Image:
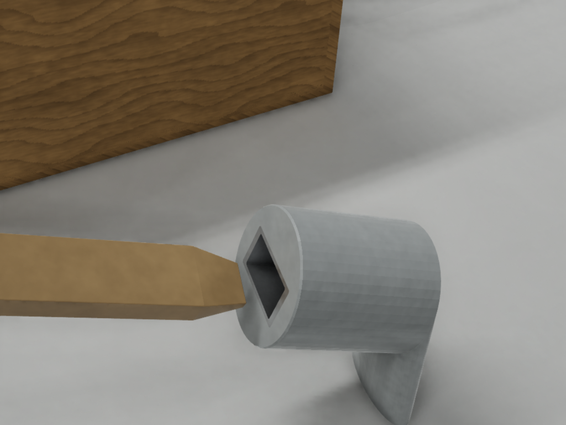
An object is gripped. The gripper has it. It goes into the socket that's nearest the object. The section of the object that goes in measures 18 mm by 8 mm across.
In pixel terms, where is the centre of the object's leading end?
[240, 284]
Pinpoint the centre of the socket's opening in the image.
[264, 275]
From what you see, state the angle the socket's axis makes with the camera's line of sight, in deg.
62°
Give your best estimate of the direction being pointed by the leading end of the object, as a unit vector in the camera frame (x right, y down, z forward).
[0.87, 0.08, 0.49]
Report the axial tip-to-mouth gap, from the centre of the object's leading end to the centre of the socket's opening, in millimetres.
6 mm
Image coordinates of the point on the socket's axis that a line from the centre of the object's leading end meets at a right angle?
[245, 274]
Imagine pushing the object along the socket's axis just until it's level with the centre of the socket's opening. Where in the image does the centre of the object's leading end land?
[259, 286]
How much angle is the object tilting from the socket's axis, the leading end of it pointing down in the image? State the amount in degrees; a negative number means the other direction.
-1
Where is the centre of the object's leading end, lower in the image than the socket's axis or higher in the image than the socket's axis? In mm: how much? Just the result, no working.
Lower, 3 mm
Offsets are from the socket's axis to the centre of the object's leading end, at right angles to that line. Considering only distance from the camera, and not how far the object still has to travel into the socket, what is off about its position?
It is too far from the camera
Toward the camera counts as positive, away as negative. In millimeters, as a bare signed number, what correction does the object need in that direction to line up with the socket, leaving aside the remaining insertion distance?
3
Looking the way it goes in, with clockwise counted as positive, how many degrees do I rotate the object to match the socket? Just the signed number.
-16
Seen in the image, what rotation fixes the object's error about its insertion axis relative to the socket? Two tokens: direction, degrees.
anticlockwise 16
